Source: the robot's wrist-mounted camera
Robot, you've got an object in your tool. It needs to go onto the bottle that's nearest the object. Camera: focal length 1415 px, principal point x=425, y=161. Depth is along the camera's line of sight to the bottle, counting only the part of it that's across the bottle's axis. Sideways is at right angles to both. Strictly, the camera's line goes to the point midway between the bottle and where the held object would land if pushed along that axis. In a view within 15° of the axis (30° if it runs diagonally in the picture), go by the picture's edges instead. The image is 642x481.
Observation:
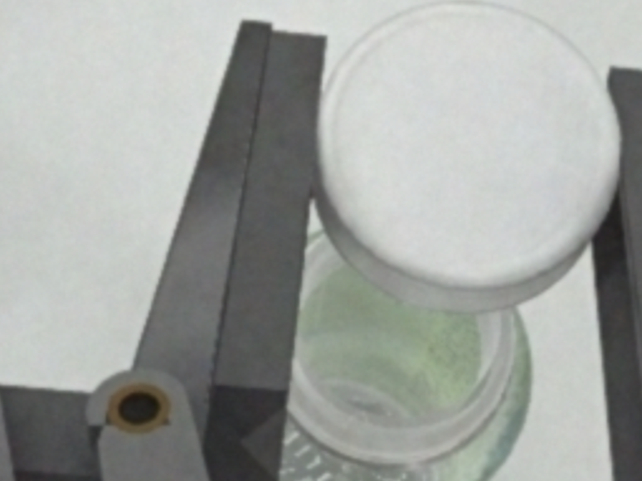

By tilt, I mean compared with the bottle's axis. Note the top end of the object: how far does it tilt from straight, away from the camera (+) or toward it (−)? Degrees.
-3°

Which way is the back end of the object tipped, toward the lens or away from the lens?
Toward the lens

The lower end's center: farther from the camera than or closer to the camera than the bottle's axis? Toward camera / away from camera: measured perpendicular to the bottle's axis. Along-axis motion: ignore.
farther

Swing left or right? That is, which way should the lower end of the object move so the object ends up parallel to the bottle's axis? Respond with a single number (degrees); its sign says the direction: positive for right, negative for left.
-1

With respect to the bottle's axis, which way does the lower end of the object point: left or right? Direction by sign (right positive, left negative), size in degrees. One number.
+1
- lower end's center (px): x=458, y=169
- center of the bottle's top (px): x=400, y=315
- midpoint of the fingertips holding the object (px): x=460, y=97
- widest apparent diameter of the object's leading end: 298 px
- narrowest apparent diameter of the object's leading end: 279 px
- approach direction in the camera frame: [-0.12, 0.36, 0.92]
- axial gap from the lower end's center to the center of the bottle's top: 32.4 mm
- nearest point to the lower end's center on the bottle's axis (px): x=426, y=252
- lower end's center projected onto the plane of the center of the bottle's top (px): x=429, y=243
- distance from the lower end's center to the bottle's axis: 12.7 mm
